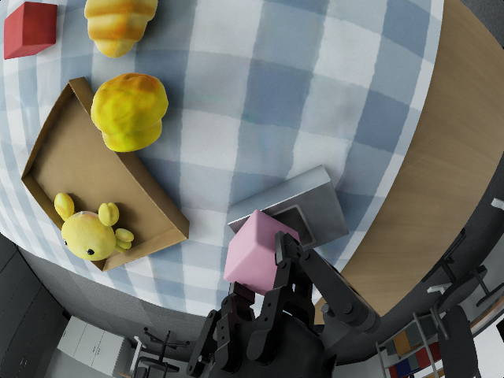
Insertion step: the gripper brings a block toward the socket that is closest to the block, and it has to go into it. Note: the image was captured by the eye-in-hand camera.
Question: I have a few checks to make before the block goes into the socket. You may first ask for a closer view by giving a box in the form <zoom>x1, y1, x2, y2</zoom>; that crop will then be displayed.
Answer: <zoom>170, 140, 360, 330</zoom>
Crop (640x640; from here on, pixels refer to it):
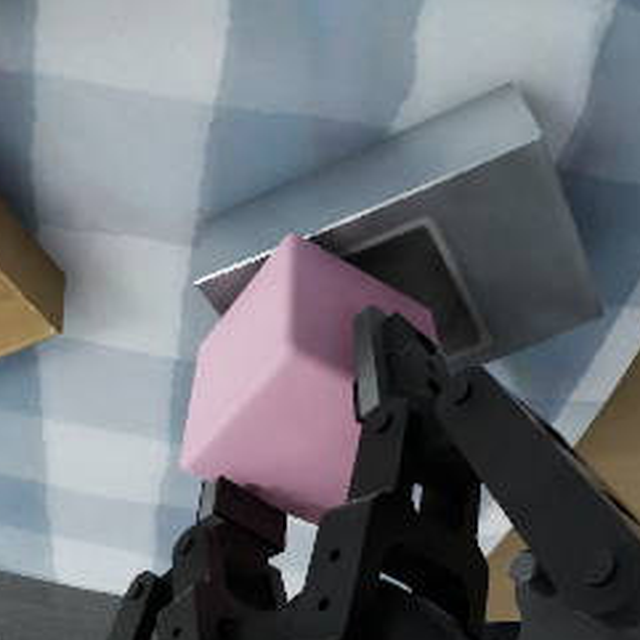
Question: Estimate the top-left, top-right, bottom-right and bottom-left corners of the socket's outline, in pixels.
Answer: [257, 291], [425, 223], [484, 342], [335, 396]
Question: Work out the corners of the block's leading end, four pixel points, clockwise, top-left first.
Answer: [290, 227], [433, 308], [333, 412], [198, 345]
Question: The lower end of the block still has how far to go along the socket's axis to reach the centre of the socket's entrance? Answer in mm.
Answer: 3.7 mm
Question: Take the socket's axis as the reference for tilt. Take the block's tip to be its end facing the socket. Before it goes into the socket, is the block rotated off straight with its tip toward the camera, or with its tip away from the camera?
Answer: It's rotated with its tip away from the camera.
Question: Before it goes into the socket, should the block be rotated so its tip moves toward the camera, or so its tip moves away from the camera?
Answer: It should be rotated so its tip moves toward the camera.
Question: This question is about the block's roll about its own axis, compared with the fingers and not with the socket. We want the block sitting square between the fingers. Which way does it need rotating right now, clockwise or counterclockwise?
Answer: It needs rotating clockwise, by 10°.
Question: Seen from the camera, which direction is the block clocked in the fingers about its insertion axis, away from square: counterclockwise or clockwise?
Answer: counterclockwise
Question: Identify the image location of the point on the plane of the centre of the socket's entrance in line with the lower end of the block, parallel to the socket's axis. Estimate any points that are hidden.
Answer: [314, 320]
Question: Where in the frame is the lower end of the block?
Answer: [314, 328]
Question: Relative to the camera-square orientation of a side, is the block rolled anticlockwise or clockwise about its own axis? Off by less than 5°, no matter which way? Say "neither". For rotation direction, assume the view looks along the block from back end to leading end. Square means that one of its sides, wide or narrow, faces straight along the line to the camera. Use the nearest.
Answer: clockwise
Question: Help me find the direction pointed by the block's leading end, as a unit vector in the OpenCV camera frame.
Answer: [0.03, -0.42, 0.90]
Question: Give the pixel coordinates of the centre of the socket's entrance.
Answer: [376, 319]
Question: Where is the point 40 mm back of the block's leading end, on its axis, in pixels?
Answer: [316, 428]
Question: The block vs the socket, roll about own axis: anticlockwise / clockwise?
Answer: anticlockwise
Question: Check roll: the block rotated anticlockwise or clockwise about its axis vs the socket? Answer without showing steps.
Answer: anticlockwise
